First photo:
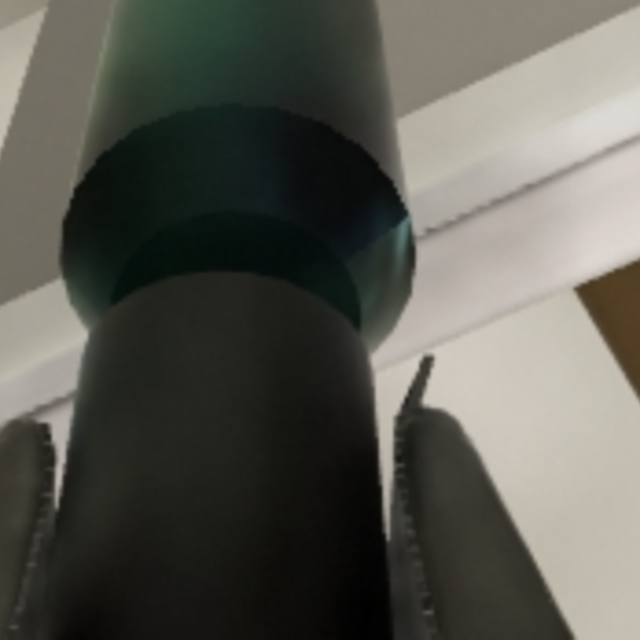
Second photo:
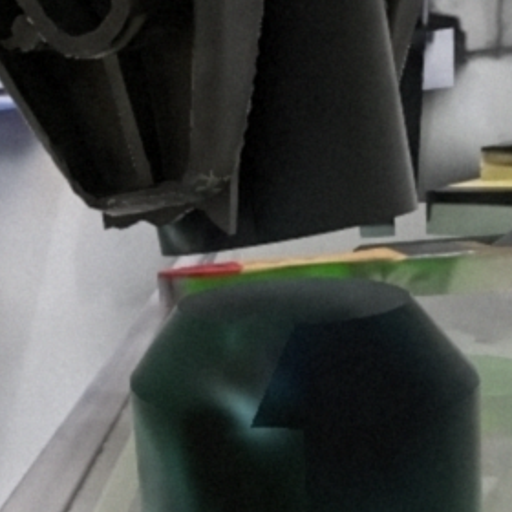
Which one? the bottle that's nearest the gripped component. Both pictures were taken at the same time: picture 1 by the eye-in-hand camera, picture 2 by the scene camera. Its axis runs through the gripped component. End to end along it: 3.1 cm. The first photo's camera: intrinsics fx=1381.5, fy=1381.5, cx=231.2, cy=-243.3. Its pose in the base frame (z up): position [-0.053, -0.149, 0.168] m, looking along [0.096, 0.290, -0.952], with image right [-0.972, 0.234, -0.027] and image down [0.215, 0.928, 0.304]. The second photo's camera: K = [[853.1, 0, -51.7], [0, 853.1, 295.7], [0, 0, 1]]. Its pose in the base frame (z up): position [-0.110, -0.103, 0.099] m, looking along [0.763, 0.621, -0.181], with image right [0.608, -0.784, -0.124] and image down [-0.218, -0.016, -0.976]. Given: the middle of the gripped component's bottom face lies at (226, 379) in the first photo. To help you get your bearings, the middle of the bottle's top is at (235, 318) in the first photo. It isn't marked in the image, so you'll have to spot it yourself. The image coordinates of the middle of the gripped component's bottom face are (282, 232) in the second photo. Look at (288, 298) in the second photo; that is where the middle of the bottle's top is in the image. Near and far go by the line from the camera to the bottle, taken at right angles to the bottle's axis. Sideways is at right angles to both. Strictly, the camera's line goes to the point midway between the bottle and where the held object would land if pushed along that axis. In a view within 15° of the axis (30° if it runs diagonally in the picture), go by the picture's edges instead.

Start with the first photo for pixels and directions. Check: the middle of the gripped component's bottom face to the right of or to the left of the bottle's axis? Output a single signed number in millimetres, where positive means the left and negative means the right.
0.5
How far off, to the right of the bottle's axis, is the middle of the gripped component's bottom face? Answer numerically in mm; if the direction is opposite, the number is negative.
-0.5
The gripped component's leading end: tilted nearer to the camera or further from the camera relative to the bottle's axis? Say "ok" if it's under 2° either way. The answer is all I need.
nearer
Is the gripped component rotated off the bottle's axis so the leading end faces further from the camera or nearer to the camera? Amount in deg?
nearer, 8°
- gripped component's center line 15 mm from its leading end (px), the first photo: (218, 583)
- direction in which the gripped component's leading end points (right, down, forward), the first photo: [0.03, -0.43, 0.90]
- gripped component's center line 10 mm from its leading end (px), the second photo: (262, 118)
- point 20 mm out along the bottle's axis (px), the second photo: (275, 64)
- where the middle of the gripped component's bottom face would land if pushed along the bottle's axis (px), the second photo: (286, 296)
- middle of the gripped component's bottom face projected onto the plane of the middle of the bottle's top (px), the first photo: (228, 323)
